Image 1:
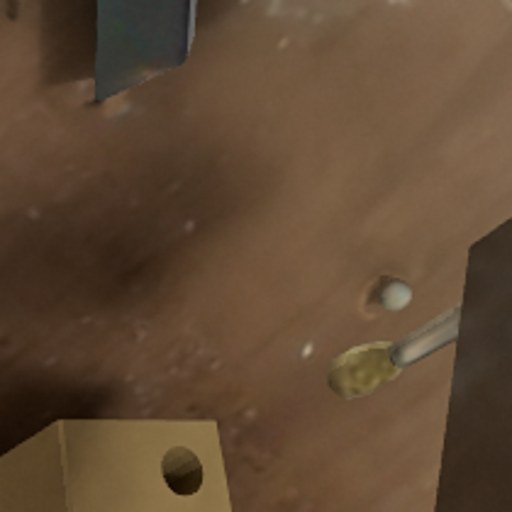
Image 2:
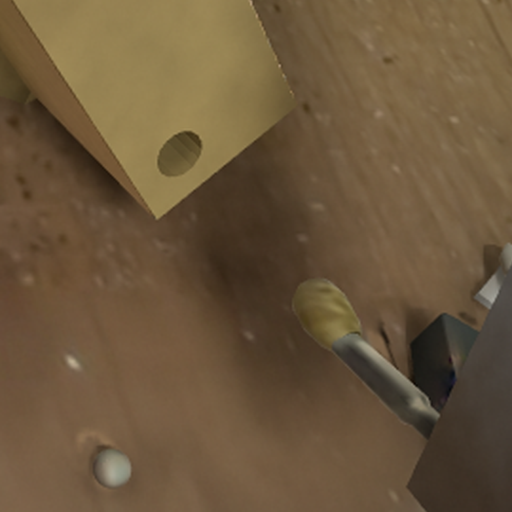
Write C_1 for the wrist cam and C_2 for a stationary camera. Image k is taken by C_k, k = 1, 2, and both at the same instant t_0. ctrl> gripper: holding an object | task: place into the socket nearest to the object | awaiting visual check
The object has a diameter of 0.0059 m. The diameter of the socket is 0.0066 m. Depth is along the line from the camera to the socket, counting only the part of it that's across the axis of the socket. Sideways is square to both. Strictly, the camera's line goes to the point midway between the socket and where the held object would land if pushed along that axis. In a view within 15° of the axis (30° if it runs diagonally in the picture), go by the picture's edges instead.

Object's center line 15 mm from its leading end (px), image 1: [421, 334]
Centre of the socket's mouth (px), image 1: [182, 470]
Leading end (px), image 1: [335, 384]
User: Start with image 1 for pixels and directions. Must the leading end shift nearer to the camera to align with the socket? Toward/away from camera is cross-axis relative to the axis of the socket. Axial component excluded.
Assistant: Yes
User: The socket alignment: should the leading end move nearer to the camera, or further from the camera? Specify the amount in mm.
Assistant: Nearer, 2 mm
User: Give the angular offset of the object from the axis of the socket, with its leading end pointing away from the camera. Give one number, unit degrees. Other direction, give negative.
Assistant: 0
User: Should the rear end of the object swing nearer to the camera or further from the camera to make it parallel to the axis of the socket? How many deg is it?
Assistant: 0°
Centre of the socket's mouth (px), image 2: [179, 154]
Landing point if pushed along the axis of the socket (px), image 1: [191, 467]
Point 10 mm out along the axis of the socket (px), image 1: [232, 442]
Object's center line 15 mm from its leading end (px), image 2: [385, 369]
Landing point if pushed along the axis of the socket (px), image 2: [171, 163]
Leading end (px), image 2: [301, 288]
